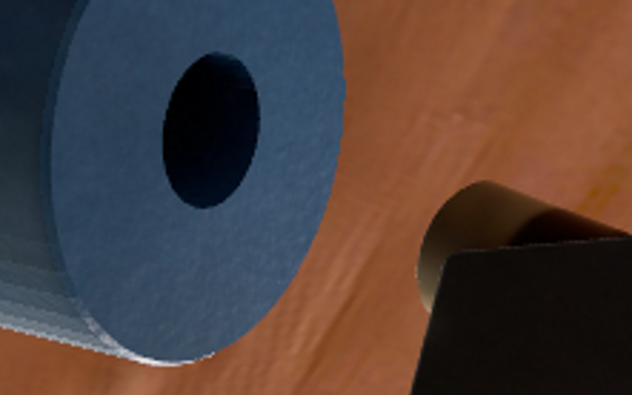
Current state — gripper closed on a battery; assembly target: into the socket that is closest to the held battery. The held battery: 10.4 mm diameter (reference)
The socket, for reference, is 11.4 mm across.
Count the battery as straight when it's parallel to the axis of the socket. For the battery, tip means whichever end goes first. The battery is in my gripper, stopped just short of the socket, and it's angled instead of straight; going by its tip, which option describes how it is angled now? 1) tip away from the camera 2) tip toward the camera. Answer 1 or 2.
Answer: 1
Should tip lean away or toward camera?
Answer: toward
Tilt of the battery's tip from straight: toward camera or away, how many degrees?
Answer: Away, 9°
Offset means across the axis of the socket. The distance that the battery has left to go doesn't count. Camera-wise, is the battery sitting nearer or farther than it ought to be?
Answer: farther
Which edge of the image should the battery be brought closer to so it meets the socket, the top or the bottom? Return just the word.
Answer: top
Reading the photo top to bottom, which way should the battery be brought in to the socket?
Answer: Toward the top
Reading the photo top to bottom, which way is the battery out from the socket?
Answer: Toward the bottom
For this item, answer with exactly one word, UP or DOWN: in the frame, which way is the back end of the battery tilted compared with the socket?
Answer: DOWN
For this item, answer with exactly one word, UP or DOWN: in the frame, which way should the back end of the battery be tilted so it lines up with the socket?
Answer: UP
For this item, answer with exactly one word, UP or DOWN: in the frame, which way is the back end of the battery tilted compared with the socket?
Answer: DOWN
